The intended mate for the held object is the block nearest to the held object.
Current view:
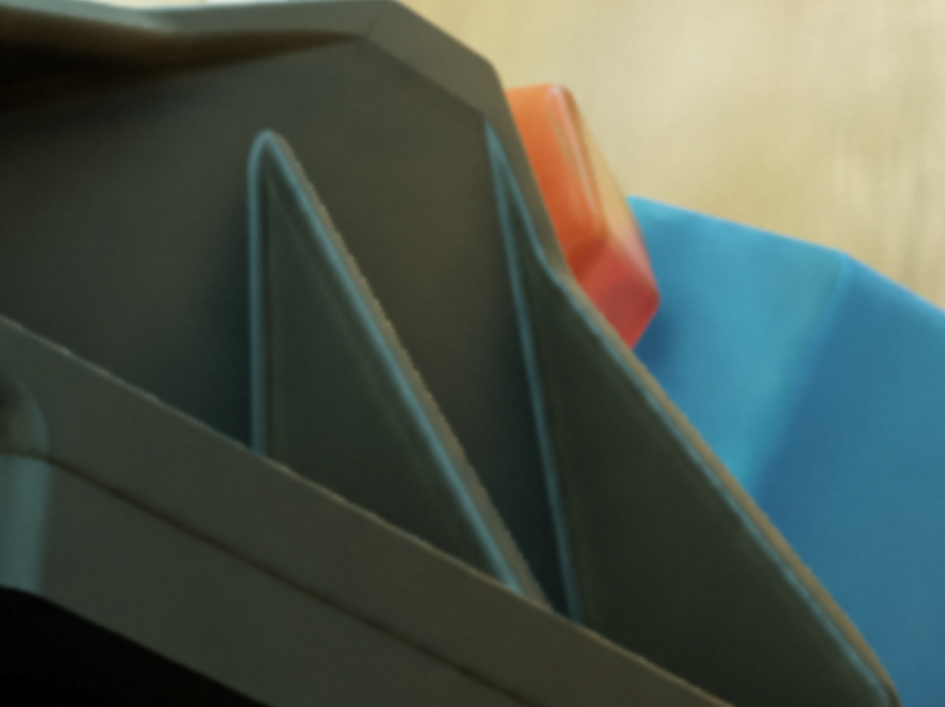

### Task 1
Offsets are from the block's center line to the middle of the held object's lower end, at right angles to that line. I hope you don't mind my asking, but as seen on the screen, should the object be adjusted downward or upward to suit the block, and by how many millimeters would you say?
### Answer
Downward, 4.0 mm

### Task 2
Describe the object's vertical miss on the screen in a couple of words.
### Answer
Too far up

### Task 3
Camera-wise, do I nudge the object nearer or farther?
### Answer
nearer

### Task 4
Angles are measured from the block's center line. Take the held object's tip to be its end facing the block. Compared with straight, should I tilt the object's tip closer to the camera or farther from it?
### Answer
Closer to the camera.

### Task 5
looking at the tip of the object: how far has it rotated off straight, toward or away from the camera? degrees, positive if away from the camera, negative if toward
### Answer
+4°

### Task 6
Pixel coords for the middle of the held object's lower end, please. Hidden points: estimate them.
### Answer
[591, 306]

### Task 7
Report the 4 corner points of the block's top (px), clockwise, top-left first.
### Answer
[612, 181], [844, 249], [680, 639], [465, 512]

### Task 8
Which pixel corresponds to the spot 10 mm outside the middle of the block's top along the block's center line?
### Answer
[552, 343]

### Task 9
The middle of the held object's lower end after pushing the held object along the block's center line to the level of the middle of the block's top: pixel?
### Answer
[607, 314]

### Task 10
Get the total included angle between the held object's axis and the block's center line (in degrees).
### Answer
4°
